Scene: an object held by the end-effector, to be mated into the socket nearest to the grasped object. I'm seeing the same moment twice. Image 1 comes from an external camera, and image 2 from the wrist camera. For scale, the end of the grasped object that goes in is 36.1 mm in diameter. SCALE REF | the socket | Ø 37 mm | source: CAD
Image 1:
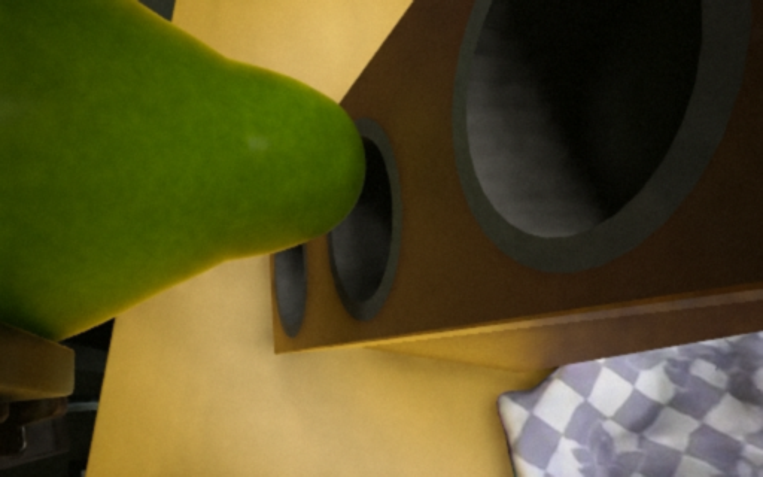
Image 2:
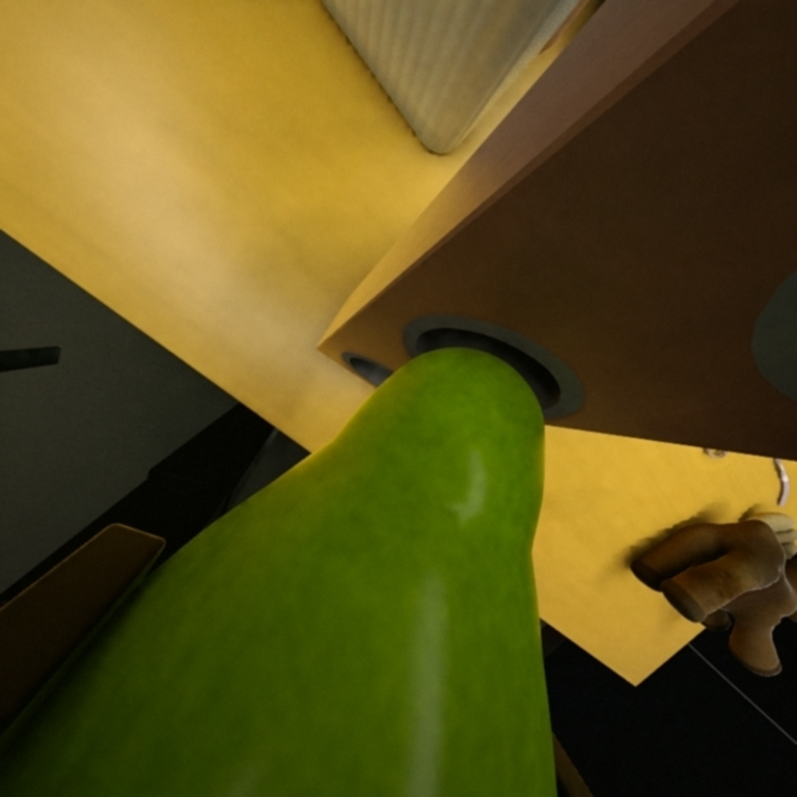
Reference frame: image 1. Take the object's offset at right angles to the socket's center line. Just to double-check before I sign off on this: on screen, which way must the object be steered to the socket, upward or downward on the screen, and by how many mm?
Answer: Downward, 11.1 mm
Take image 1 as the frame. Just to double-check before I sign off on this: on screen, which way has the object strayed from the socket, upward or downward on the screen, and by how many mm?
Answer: Upward, 11.1 mm
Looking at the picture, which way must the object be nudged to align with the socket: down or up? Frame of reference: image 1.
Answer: Down
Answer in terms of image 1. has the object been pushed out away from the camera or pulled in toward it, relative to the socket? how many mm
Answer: pulled in toward the camera, 7.5 mm
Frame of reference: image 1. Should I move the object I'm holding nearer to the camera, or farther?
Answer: I should move it farther.
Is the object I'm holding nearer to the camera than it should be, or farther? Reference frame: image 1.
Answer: It's nearer than it should be.
